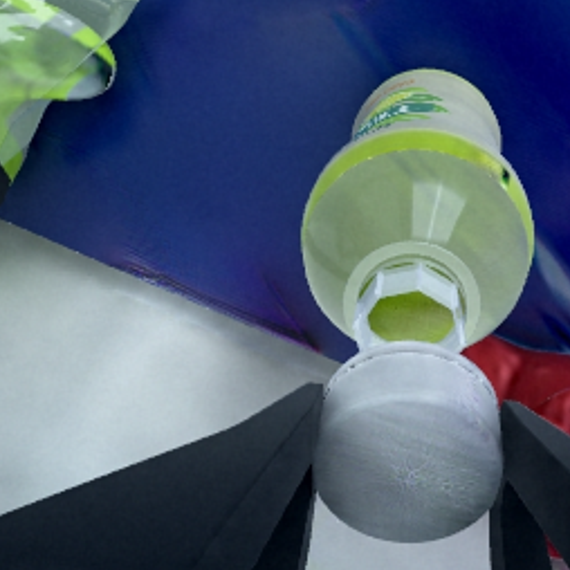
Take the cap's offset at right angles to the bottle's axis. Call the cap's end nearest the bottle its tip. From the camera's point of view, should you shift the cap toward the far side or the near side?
The far side
